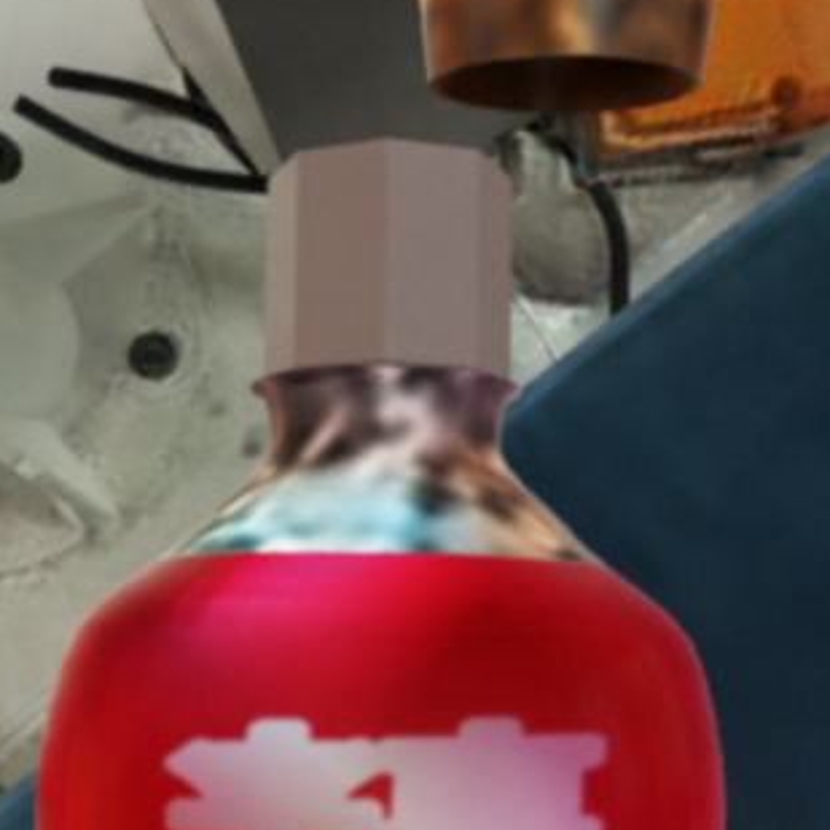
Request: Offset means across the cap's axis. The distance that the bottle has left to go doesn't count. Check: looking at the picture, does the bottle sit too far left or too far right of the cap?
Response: Too far left

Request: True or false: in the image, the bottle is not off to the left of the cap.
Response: False

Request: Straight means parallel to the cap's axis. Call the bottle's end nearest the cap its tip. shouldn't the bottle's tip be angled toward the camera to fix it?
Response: yes

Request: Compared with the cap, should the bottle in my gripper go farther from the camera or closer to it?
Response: It should go farther from the camera.
